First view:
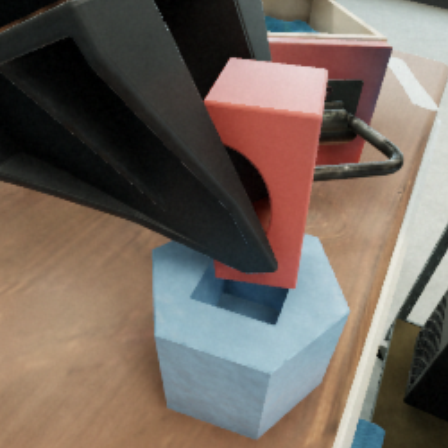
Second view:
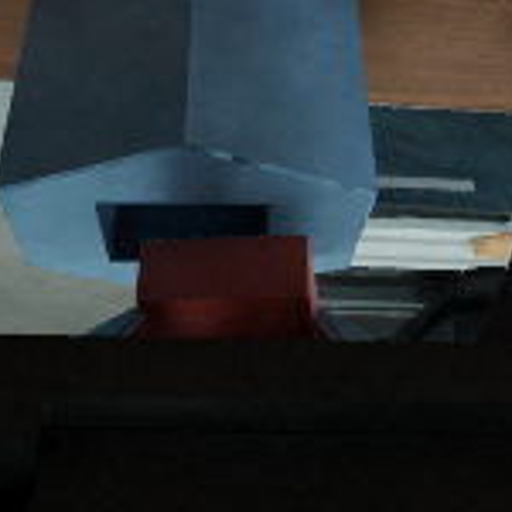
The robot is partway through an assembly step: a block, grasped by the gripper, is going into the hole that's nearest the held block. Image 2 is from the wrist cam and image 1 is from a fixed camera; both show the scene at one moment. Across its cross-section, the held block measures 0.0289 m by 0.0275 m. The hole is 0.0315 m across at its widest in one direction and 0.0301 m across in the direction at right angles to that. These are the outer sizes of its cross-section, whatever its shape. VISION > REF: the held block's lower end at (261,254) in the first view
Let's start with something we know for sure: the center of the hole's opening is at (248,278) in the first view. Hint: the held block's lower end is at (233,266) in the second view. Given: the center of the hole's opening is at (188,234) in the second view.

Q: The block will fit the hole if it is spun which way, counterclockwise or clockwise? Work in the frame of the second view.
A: clockwise

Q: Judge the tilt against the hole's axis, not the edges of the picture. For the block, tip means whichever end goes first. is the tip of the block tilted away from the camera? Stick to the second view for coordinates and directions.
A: yes

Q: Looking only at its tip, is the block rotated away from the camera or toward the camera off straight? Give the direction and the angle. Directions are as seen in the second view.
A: Away from the camera, 3°

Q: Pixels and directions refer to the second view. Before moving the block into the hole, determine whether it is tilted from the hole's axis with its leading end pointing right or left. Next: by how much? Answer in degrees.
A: right, 1°

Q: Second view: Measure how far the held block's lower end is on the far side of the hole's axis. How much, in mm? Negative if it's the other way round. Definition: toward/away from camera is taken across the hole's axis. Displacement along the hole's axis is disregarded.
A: 2
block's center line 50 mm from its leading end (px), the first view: (269,122)
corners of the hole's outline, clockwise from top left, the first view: (224,238), (299,261), (275,325), (188,298)
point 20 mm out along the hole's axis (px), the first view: (252,236)
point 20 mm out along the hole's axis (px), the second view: (182,356)
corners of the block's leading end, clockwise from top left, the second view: (140,238), (307,232), (317,290), (169,295)
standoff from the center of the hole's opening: 5 mm
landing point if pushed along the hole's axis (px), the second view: (234,238)
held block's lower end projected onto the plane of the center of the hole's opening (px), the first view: (260,264)

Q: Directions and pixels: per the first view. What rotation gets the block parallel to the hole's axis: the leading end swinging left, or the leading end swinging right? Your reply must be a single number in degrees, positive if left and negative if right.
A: 3
